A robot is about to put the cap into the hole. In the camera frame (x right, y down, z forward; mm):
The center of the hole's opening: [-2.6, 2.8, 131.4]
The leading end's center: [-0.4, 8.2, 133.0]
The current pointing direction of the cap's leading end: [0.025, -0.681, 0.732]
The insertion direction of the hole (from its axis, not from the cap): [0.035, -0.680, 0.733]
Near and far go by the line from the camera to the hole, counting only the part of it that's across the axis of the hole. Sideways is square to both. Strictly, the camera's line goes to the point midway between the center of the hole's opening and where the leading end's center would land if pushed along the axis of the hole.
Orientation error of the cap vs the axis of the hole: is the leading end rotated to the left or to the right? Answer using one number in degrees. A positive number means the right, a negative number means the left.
-1

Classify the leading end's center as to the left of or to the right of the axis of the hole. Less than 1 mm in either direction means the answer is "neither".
right

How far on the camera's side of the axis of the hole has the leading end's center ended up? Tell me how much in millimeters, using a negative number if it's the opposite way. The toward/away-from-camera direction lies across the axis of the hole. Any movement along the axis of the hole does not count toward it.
-4.9

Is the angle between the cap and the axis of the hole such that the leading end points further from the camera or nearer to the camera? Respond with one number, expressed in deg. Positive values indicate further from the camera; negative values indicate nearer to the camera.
0
